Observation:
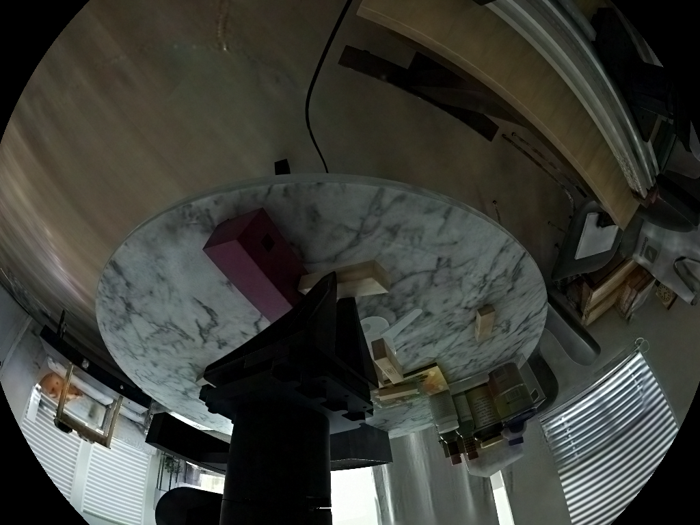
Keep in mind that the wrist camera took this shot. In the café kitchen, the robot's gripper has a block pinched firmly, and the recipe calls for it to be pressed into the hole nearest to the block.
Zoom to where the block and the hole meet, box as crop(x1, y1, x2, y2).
crop(220, 210, 400, 390)
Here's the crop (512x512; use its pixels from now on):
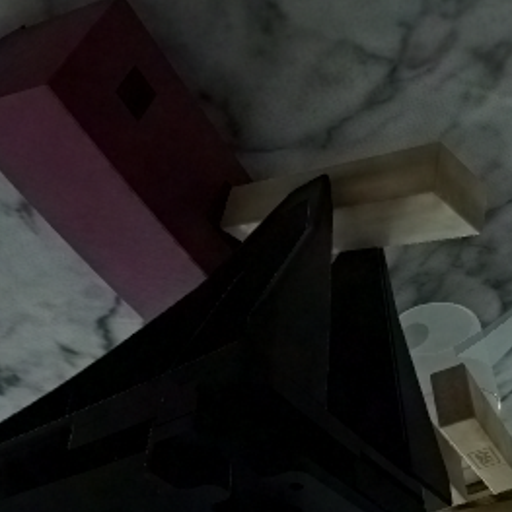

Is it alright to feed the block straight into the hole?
Not yet. Swing the block's tail end 4.3 deg down in the image and 8.9 deg farther from the camera, pivoting on its leading end. Turn it 12.5 deg clockwise, as seen from its tail end. Then push it straight in.

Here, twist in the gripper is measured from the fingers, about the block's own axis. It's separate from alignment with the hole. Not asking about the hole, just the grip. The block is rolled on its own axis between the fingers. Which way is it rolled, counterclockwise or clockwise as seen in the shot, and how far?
Counterclockwise, 14.0°

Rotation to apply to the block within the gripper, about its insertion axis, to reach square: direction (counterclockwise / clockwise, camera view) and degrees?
clockwise, 14.0°
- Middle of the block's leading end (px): (251, 224)
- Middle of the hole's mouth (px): (237, 225)
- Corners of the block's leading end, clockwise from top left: (230, 186), (283, 222), (272, 261), (217, 227)
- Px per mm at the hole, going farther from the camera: 2.0
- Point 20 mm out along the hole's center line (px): (289, 222)
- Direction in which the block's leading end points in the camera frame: [-0.79, 0.18, 0.58]
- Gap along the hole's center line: 5.8 mm
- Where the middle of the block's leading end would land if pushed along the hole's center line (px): (237, 225)
